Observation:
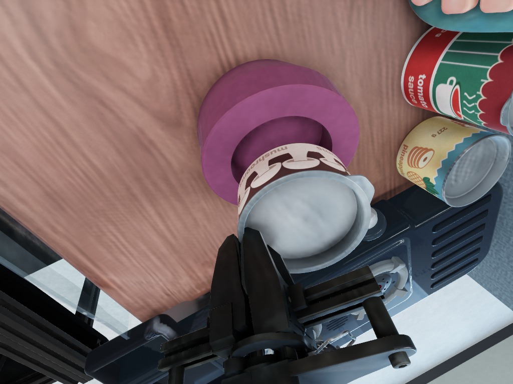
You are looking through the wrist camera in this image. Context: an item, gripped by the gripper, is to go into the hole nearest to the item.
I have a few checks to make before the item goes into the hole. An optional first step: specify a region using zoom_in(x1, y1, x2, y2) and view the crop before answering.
zoom_in(170, 30, 390, 250)
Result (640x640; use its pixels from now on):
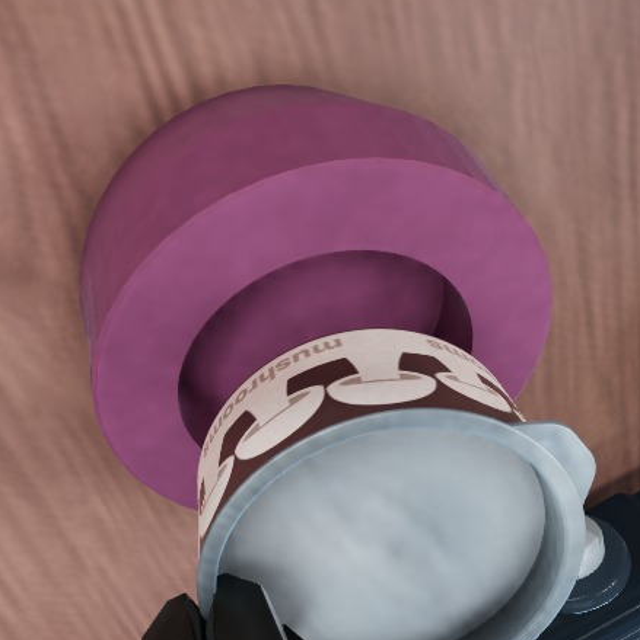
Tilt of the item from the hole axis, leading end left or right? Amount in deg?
Right, 1 degree
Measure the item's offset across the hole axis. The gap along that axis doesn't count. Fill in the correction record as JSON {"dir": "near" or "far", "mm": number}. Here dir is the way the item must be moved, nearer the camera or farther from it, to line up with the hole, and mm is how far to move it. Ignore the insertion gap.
{"dir": "near", "mm": 1.4}
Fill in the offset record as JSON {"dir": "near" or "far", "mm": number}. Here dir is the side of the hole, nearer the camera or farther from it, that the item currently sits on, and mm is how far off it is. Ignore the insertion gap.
{"dir": "far", "mm": 1.4}
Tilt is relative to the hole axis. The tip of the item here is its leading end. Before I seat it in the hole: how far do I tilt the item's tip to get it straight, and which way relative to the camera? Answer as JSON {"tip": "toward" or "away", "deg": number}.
{"tip": "toward", "deg": 16}
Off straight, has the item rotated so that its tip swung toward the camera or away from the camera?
Away from the camera
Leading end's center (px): [357, 475]
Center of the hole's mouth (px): [327, 381]
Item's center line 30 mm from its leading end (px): [391, 572]
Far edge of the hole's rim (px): [358, 467]
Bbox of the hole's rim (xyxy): [178, 249, 472, 479]
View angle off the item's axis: 36 degrees
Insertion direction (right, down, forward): [-0.19, -0.75, 0.64]
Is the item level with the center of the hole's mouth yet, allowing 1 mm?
No
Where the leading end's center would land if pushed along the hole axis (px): [325, 386]
